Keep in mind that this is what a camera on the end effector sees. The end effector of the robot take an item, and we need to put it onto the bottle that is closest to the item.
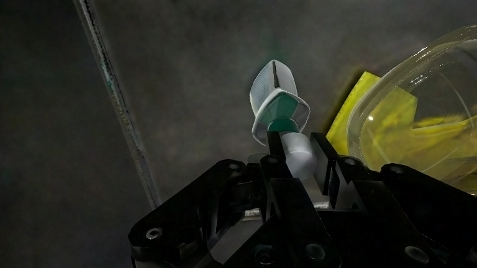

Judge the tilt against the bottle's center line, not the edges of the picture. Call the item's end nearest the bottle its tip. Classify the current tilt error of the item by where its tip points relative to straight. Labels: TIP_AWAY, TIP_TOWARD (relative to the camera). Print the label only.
TIP_TOWARD

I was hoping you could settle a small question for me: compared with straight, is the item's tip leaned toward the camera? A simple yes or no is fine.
Yes

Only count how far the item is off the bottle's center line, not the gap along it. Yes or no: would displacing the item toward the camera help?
Yes

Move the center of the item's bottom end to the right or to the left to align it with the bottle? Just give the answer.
Left

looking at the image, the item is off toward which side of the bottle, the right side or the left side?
the right side

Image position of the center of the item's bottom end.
(292, 147)

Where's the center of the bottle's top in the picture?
(286, 143)

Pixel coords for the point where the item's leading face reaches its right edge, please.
(310, 142)

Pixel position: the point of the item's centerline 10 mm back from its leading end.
(295, 157)

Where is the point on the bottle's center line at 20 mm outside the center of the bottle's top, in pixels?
(291, 162)

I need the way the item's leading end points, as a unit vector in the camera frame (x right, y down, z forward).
[0.00, -0.54, 0.84]

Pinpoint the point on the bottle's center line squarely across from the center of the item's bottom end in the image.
(286, 144)

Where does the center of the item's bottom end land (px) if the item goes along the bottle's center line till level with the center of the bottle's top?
(292, 146)
